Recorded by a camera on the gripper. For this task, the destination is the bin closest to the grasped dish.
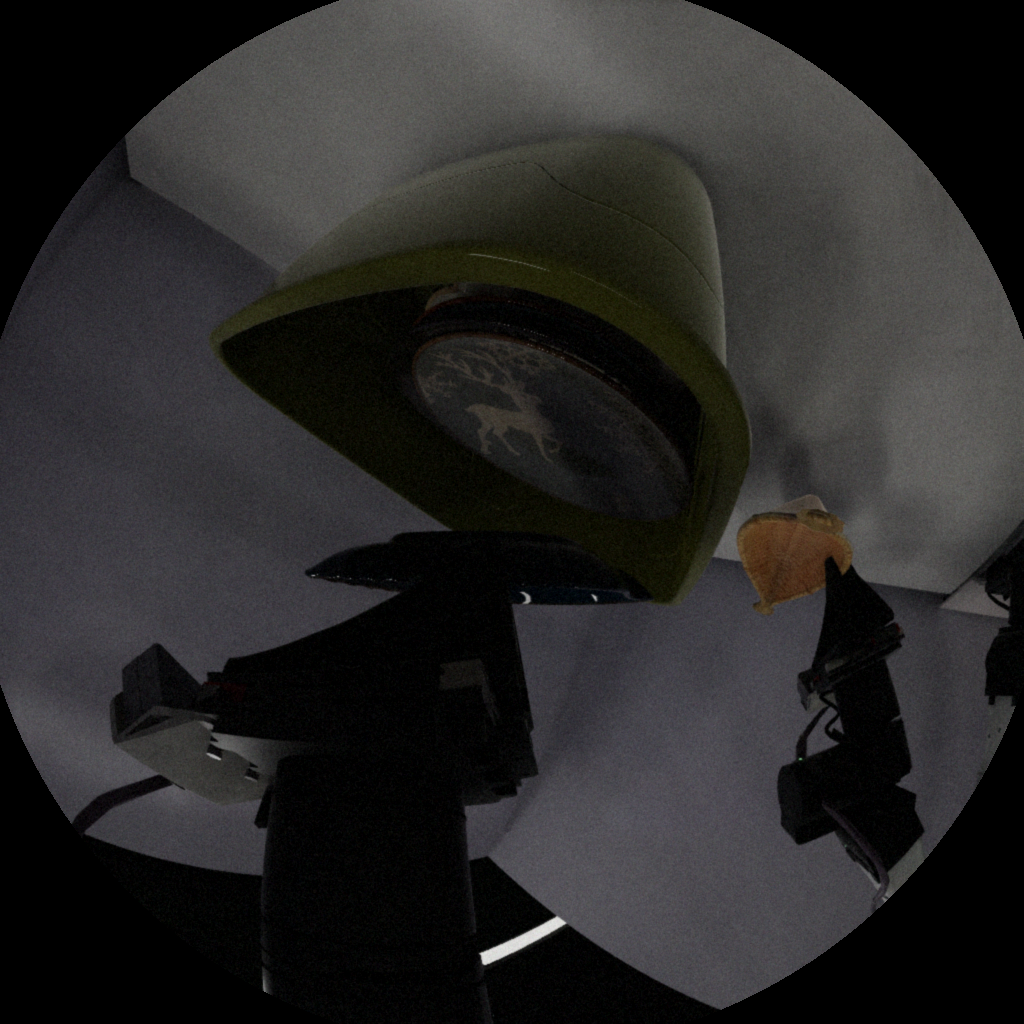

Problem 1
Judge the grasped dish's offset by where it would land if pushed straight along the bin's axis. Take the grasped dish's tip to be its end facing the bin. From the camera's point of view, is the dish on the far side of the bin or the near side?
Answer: The near side
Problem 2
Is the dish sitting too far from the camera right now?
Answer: No
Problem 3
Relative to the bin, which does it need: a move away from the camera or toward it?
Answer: away
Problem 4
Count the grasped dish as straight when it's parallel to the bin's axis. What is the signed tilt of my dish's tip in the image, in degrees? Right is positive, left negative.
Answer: -20.1°
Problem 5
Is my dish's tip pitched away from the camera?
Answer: Yes.
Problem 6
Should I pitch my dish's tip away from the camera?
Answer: No.
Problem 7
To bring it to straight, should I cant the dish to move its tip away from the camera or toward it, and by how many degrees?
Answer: Tip toward the camera, 5.3°
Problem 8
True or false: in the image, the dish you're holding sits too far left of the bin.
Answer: False
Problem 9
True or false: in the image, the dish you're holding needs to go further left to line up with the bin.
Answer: True
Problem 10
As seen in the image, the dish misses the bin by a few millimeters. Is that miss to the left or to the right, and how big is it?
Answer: To the right, 18 mm
